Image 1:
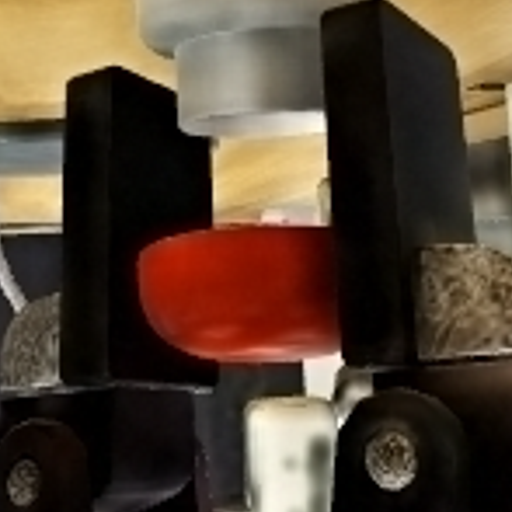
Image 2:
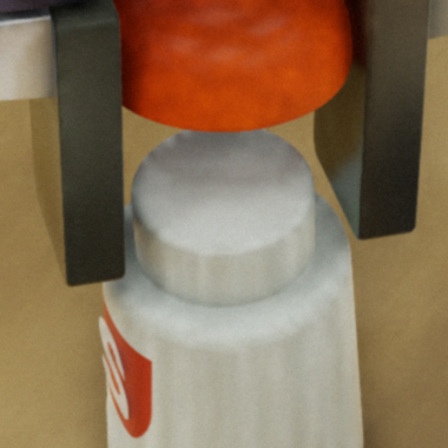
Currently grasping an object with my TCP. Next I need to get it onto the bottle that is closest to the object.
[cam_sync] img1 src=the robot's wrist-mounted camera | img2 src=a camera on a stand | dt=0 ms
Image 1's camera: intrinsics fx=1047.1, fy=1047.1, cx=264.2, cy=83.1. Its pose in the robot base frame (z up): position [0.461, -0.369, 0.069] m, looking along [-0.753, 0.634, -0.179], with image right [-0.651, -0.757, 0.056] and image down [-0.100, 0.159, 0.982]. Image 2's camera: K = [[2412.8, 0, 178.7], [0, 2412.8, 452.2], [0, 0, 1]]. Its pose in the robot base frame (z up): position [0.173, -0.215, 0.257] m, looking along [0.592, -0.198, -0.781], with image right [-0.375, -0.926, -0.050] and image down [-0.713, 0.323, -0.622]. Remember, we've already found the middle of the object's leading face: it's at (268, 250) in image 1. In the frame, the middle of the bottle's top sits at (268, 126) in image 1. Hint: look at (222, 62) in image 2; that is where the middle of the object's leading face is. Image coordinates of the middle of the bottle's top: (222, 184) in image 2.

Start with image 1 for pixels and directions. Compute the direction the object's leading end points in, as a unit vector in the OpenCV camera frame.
[-0.04, -0.94, 0.34]
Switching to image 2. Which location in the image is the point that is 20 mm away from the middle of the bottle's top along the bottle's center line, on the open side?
(215, 58)
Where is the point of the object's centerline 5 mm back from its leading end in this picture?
(222, 24)
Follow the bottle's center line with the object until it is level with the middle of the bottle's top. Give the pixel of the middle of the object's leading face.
(227, 155)
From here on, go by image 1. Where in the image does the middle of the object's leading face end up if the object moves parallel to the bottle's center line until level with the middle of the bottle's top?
(260, 121)
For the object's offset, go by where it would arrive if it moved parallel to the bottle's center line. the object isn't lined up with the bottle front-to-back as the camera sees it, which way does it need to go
back, away from the camera
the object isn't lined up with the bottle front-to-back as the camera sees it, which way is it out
forward, toward the camera
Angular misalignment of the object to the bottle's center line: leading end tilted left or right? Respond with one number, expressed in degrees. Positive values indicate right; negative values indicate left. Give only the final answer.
1
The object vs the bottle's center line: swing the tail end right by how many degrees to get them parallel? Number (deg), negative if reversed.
1
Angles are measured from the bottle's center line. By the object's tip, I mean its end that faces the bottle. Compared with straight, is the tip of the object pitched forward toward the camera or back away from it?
The tip is pitched back away from the camera.
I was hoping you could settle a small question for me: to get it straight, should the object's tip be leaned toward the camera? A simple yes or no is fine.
Yes
